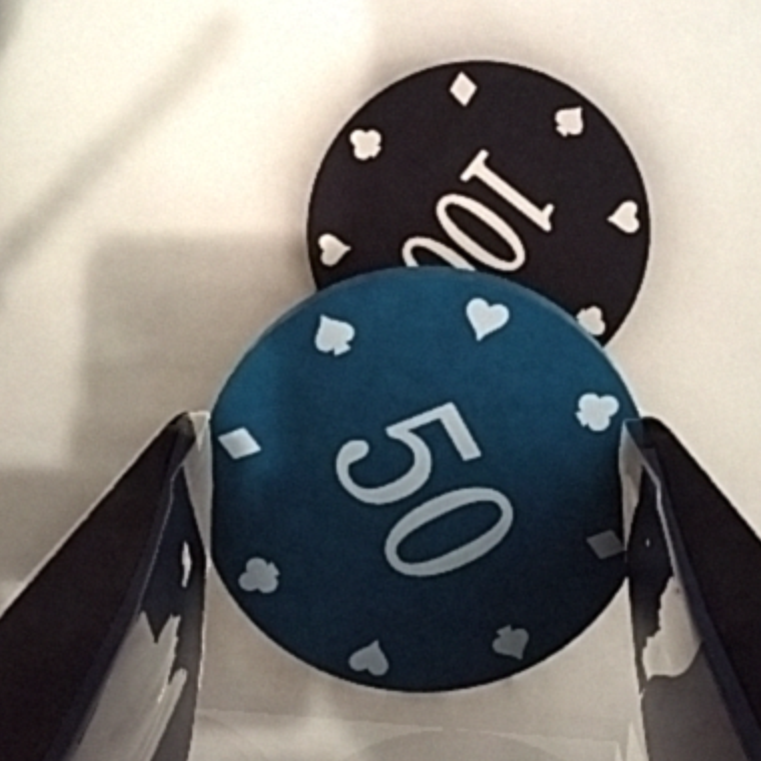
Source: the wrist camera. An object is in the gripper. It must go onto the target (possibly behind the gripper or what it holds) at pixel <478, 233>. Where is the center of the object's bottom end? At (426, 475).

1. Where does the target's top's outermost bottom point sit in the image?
(478, 403)

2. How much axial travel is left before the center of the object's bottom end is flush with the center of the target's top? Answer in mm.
Hard to tell when looking along the axis: roughly 17 to 28 mm. A look from the side would help.

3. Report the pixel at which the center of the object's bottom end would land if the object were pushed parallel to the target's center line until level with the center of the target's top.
(432, 392)

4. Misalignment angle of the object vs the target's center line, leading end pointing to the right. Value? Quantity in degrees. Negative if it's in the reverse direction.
-1

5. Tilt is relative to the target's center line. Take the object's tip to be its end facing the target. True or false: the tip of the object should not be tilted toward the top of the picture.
True

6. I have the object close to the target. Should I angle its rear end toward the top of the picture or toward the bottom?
Top

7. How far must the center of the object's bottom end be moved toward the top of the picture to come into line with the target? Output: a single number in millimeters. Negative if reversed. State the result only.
18.1

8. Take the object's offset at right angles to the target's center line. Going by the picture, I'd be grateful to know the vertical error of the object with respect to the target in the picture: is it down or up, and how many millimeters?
Down, 18.1 mm

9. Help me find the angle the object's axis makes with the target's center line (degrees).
6
